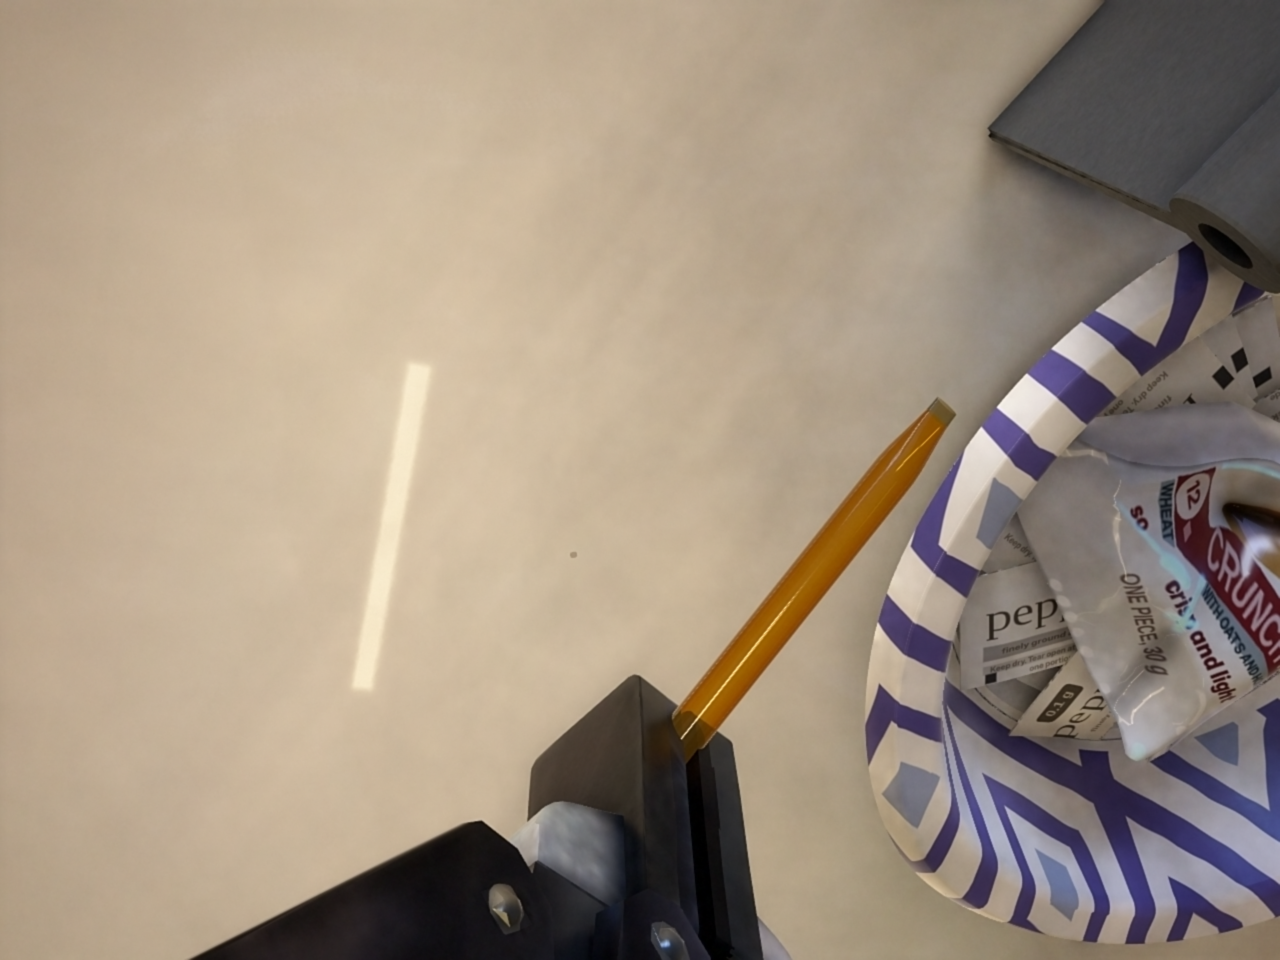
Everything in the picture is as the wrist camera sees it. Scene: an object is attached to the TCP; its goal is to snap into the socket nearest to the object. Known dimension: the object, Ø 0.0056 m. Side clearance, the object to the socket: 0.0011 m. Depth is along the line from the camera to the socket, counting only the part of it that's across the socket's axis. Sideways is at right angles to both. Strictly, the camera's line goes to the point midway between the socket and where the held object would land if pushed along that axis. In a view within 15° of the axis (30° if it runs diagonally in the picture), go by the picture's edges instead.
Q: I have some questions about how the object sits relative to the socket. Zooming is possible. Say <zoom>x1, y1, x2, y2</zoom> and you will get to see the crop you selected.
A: <zoom>570, 30, 1280, 740</zoom>
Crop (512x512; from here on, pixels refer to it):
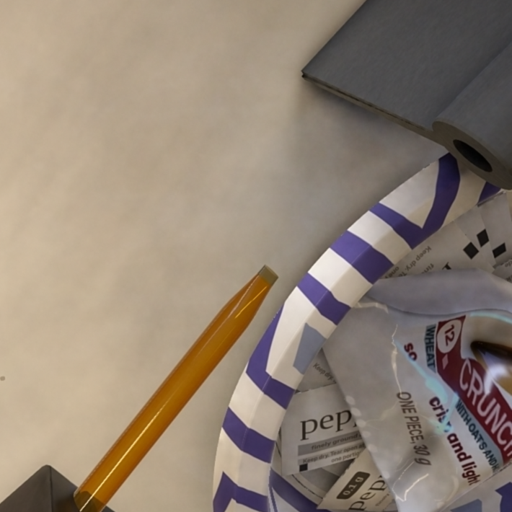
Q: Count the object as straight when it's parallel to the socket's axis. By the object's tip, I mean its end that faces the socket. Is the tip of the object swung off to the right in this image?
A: No.
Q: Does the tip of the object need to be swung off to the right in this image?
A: Yes.
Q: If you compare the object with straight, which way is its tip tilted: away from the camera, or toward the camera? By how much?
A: Away from the camera, 11.2 degrees
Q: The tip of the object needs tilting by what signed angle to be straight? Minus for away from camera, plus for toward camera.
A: +11.2°
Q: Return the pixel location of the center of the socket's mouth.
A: (472, 155)
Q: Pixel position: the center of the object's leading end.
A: (271, 271)
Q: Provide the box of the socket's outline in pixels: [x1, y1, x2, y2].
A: [453, 139, 492, 172]
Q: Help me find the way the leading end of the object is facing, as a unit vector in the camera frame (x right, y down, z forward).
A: [0.62, -0.78, 0.00]
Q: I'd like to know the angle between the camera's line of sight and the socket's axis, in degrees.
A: 76.1°
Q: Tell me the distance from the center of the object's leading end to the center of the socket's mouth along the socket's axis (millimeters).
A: 34.6 mm
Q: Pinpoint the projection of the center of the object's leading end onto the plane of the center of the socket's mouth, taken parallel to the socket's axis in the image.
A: (423, 116)
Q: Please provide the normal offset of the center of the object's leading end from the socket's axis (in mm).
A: 10.0 mm
